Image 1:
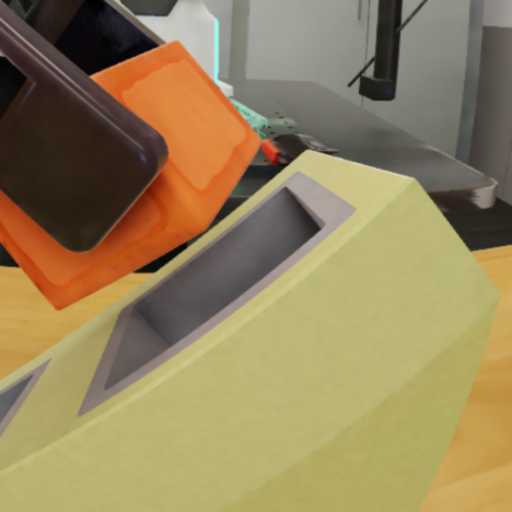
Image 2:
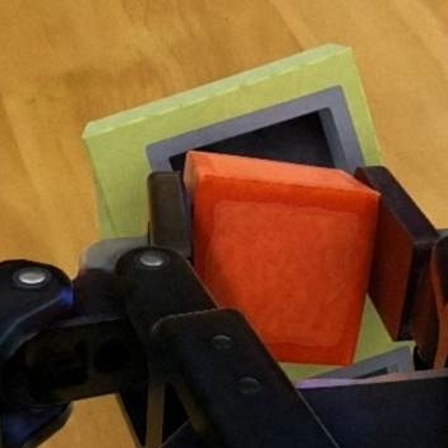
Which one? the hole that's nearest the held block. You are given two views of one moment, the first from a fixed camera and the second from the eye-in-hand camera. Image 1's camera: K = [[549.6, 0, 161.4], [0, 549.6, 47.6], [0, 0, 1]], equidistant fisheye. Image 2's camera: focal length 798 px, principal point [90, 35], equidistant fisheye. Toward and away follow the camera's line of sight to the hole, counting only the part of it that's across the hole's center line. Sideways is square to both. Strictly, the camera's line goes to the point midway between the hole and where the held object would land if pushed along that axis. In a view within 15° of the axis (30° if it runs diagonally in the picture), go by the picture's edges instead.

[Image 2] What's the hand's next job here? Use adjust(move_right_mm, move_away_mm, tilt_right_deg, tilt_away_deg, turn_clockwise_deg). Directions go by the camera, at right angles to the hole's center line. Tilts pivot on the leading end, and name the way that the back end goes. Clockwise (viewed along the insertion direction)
adjust(7.2, -0.1, -3, 1, -25)

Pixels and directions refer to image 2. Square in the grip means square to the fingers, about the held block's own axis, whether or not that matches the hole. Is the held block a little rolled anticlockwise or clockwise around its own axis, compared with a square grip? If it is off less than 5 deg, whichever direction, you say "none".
Clockwise
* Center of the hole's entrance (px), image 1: [211, 275]
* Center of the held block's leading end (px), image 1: [166, 226]
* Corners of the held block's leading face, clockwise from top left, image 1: [138, 225], [264, 141], [212, 227], [55, 314]
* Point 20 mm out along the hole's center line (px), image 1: [138, 190]
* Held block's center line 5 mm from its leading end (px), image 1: [149, 206]
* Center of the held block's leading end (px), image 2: [254, 239]
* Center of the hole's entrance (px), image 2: [273, 211]
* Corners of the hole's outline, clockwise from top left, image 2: [166, 157], [330, 102], [373, 260], [216, 313]
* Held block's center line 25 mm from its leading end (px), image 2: [276, 270]
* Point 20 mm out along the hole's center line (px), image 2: [288, 234]
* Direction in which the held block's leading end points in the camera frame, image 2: [0.03, 0.00, 1.00]
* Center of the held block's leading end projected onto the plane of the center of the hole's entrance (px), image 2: [248, 226]
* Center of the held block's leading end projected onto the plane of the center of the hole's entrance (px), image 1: [203, 270]

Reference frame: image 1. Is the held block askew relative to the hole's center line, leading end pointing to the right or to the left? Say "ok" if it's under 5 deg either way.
ok

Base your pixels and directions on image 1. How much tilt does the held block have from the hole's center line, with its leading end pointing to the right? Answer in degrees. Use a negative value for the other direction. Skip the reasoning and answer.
-1

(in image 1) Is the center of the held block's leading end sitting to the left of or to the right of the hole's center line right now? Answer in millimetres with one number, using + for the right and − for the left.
-0.4

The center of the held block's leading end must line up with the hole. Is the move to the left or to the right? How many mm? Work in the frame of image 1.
Right, 0.4 mm
